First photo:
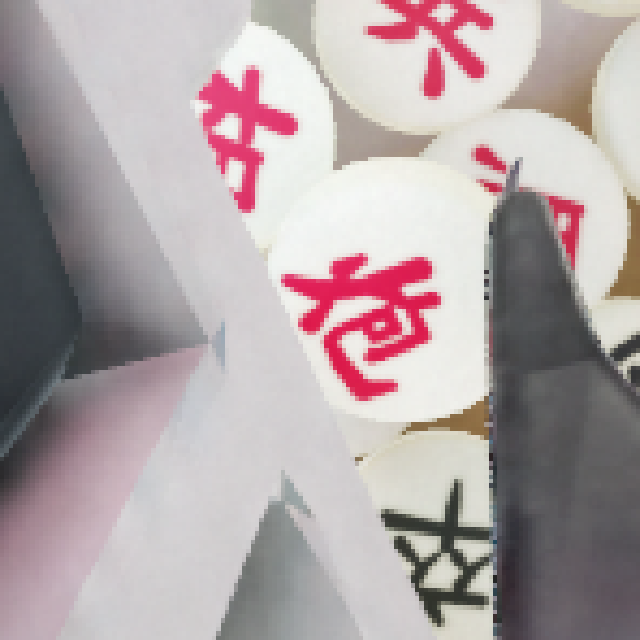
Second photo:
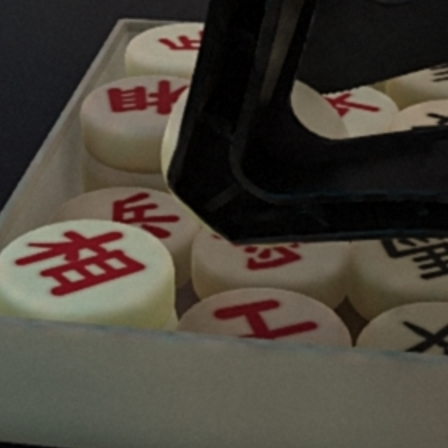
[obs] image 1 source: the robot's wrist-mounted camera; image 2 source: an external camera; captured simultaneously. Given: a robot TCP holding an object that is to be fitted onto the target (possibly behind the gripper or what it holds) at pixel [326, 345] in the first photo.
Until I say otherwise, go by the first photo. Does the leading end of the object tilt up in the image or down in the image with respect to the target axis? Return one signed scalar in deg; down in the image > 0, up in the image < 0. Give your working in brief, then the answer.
Leading end at (401, 271)
10 mm back along its center line: (391, 315)
If it were straight, that would be at (409, 271)
The difference has a component of 43.7 px down in the image
At about 10.36 px/mm, that's 43.7 / 10.36 = 4.2 mm
Its back end leans asin(4.2 / 10) = 25° that way, so its leading end points up in the image
Final answer: -25

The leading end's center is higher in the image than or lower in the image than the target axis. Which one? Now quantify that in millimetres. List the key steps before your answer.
Leading end at (401, 271), target at (326, 345)
Gap along the axis ≈ 19.4 mm
Pushed straight on, it lands at (390, 272)
Its miss has a component of 73.0 px up in the image
Scale that way ≈ 8.81 px/mm
Offset = 73.0 / 8.81 = 8.3 mm
Final answer: higher, 8.3 mm

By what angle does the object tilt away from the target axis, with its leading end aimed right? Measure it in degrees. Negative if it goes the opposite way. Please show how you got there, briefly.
Leading end at (401, 271)
10 mm back along its center line: (391, 315)
If it were straight, that would be at (409, 271)
The difference has a component of 16.6 px left
At about 10.25 px/mm, that's 16.6 / 10.25 = 1.6 mm
Its back end leans asin(1.6 / 10) = 9° that way, so its leading end points right
Final answer: 9

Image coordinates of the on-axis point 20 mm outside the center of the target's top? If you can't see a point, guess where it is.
(330, 353)

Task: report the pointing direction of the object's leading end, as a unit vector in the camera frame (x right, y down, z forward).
[0.17, -0.35, 0.92]

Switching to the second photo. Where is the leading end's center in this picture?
(249, 176)

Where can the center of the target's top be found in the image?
(261, 331)

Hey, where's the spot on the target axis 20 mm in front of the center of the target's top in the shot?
(265, 210)

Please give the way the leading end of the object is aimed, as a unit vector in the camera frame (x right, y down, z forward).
[-0.22, 0.46, 0.86]

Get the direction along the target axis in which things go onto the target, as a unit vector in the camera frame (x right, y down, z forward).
[0.01, 0.79, 0.61]

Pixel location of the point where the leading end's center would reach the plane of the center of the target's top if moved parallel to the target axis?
(246, 290)

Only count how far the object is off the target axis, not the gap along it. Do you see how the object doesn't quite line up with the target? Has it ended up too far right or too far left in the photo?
It's ended up too far left.

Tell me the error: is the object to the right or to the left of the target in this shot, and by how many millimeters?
To the left, 2.5 millimeters

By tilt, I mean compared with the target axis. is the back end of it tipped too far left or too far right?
right

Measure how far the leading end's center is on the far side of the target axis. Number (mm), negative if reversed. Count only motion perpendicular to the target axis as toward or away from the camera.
10.8

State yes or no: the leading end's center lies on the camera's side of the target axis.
no
